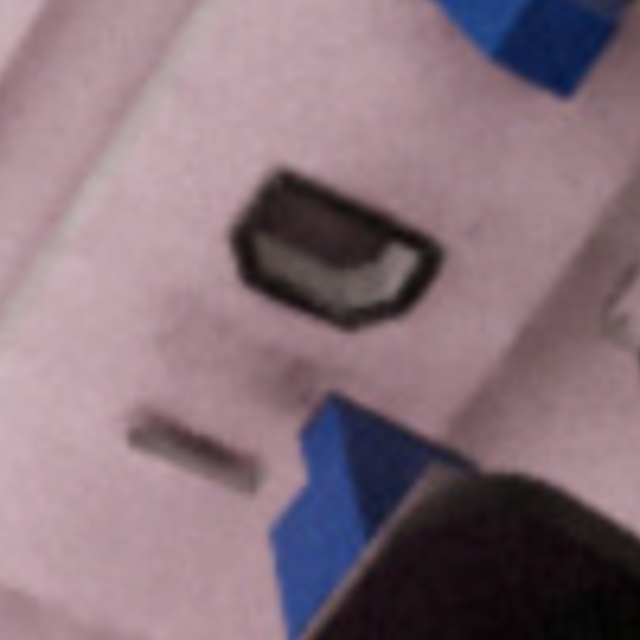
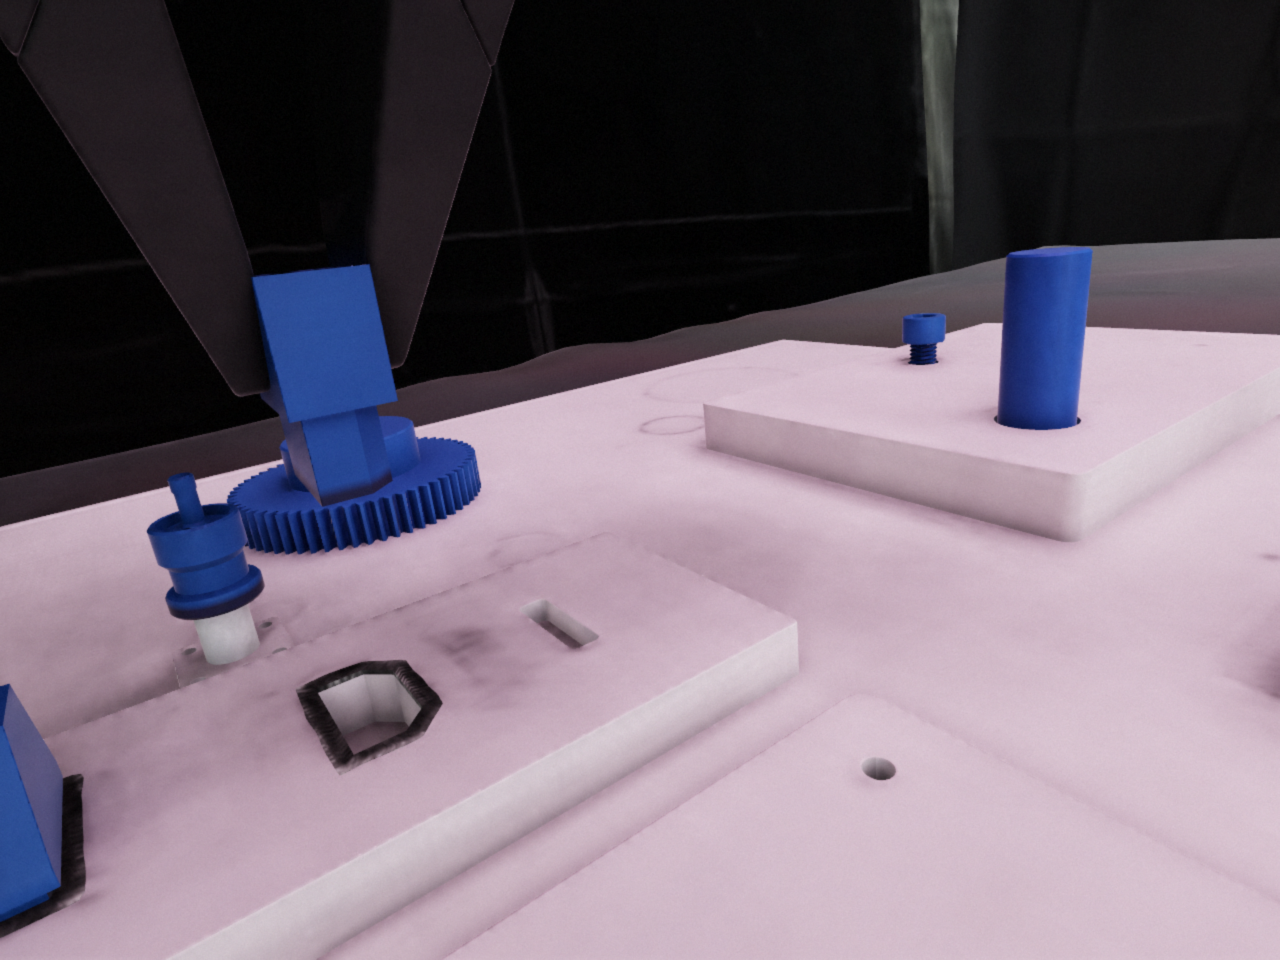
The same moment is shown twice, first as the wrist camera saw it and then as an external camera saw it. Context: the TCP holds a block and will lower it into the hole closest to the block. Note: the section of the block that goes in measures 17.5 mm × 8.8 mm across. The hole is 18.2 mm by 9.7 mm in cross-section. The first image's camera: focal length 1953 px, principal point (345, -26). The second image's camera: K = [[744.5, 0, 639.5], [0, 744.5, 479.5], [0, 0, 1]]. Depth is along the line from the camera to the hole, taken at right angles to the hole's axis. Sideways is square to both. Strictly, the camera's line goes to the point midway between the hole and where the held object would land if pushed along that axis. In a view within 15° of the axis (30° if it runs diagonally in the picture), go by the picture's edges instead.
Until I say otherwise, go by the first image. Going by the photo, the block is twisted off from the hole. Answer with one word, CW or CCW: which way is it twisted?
CW
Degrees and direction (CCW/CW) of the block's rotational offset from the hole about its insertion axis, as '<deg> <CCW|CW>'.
4 CW
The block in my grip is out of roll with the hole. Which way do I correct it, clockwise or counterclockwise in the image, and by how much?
Counterclockwise, by 4°.
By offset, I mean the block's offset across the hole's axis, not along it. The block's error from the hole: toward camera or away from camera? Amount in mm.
Away from camera, 5.6 mm.
